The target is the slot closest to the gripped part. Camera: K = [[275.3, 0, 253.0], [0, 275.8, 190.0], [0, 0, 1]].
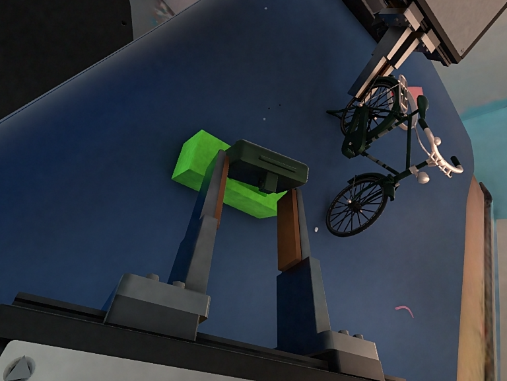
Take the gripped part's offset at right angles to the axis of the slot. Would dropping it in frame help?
No
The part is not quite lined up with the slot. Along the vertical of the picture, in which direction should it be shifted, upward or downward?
Upward
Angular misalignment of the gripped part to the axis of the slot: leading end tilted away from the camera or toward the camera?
Away
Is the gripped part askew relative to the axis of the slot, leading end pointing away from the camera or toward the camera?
Away
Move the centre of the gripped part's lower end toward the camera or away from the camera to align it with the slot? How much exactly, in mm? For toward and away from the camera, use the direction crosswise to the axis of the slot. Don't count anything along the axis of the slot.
14 mm away
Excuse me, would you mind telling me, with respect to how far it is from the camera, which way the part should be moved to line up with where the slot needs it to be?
Farther from the camera
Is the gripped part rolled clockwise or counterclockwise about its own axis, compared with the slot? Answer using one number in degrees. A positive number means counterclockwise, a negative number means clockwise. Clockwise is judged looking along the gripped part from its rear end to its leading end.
5
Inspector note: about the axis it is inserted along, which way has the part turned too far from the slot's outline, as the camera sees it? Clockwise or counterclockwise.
counterclockwise
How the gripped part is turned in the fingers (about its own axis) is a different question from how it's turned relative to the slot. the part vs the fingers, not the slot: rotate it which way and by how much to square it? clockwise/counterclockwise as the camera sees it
clockwise, 7°
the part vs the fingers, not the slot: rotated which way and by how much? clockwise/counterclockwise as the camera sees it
counterclockwise, 7°
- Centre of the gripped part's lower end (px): (250,174)
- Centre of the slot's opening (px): (243,174)
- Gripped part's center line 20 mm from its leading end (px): (266,165)
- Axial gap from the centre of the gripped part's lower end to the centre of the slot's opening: 23 mm
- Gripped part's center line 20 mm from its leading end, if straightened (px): (271,165)
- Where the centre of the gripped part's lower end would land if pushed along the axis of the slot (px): (230,182)
